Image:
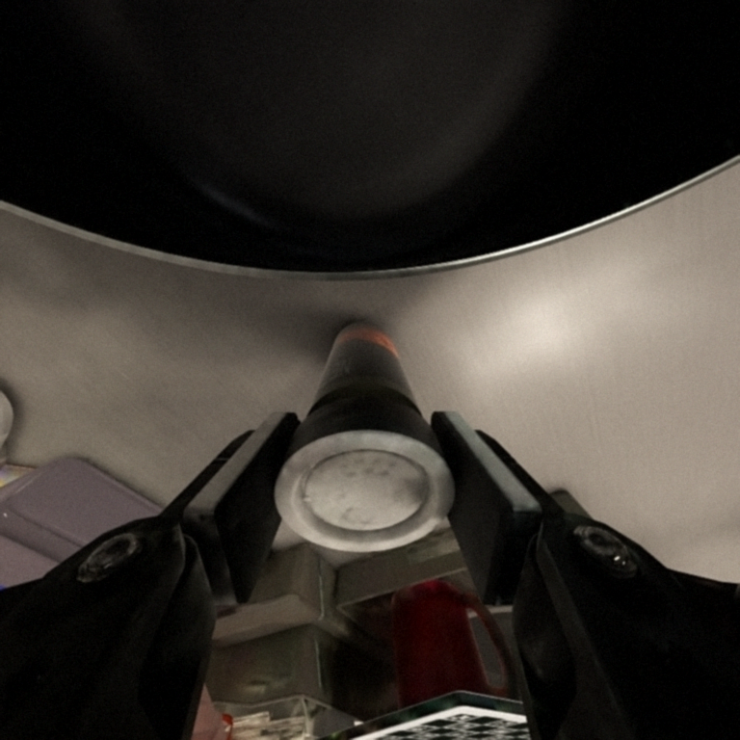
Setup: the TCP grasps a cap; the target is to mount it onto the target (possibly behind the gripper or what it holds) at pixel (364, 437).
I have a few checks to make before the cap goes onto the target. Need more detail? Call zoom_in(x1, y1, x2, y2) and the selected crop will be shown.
zoom_in(250, 290, 480, 520)
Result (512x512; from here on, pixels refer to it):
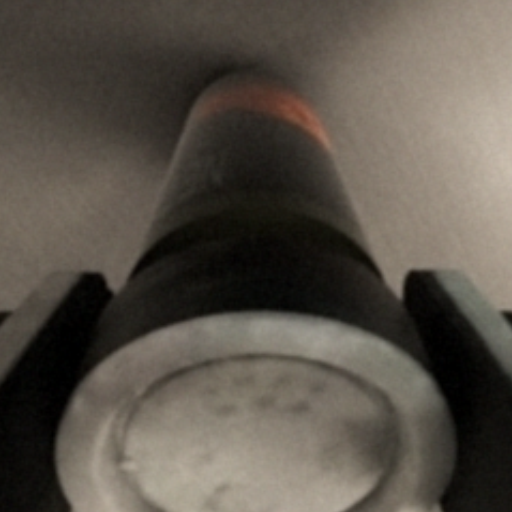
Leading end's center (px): [255, 374]
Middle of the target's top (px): [256, 327]
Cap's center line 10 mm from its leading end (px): [256, 448]
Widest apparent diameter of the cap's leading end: 329 px
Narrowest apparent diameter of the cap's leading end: 240 px
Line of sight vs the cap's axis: 47°
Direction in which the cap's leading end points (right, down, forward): [-0.03, -0.44, 0.90]
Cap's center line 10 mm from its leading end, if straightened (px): [255, 446]
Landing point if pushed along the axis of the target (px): [256, 310]
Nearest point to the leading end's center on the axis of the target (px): [255, 393]

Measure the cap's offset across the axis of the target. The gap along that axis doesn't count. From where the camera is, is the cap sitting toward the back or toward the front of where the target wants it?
front

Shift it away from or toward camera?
Away

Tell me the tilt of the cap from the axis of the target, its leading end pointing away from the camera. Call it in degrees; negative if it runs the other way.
-2

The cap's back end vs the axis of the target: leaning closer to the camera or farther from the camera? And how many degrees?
2° farther

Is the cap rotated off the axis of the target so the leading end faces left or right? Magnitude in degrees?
1° left

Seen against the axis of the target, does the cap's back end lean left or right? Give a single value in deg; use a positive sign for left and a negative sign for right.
-1
